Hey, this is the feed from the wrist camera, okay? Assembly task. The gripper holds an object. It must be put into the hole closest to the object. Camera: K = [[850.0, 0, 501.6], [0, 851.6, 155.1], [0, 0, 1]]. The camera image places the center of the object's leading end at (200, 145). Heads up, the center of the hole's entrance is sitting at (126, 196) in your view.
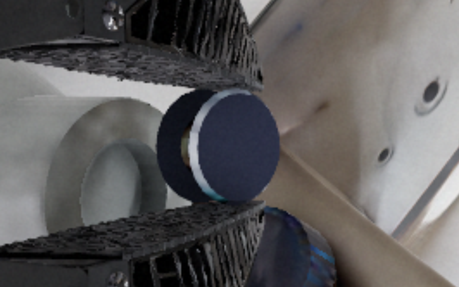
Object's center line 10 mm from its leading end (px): (230, 147)
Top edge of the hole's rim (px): (130, 137)
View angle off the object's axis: 39°
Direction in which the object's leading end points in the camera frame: [-0.85, -0.03, 0.52]
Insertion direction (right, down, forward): [-0.94, -0.03, 0.34]
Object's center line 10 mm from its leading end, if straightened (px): (237, 147)
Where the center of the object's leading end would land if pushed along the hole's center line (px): (135, 143)

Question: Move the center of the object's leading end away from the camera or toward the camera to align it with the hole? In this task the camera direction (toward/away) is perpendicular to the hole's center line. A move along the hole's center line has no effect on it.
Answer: Toward

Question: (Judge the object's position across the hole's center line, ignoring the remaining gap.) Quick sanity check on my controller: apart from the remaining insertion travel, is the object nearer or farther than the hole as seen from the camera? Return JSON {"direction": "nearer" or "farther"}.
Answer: {"direction": "farther"}

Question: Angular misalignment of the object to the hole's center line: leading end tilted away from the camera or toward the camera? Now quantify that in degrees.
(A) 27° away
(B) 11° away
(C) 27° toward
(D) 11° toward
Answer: B

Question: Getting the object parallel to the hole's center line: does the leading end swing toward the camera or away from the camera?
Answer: Toward
